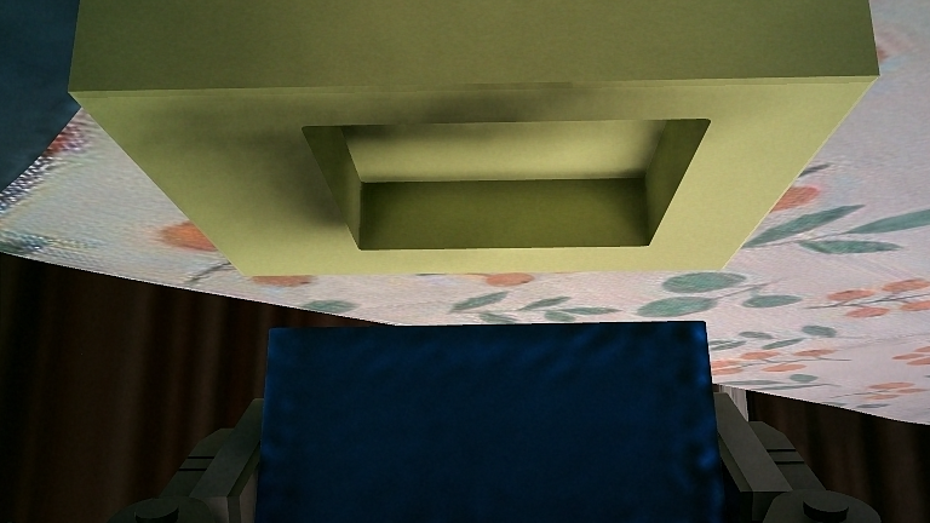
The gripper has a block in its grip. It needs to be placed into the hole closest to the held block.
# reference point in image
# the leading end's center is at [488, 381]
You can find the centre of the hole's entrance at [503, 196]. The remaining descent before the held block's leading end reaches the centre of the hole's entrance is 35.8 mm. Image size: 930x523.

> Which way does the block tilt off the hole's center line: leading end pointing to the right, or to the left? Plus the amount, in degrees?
Left, 0.4 deg
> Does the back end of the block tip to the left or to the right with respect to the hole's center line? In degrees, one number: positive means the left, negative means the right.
-0.4
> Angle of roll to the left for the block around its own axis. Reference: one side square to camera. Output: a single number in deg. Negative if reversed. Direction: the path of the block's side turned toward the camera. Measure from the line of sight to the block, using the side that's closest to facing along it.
0.5
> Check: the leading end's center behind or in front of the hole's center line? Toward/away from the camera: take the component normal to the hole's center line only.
In front
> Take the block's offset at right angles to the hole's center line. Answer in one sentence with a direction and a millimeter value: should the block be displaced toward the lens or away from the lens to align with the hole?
It should be displaced 3.0 mm away from the lens.
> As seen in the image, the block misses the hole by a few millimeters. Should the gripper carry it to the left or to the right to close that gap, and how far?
To the right, 3.2 mm
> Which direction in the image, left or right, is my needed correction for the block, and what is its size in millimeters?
Right, 3.2 mm
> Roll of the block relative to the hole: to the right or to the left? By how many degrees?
Left, 0.1 deg
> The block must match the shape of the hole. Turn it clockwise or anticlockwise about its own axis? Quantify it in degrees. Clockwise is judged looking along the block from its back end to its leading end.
Clockwise, 0.1 deg
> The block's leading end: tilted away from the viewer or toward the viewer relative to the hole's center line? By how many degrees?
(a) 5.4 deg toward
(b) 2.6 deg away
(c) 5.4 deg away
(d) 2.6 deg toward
c
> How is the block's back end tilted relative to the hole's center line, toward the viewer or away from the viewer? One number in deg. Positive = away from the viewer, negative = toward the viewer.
-5.4
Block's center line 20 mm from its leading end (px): [490, 498]
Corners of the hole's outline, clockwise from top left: [299, 126], [712, 118], [648, 246], [359, 250]
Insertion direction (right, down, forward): [0.00, -0.96, 0.29]
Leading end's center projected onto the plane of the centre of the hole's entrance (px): [486, 190]
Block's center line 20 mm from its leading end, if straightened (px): [490, 499]
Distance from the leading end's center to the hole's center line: 4.4 mm
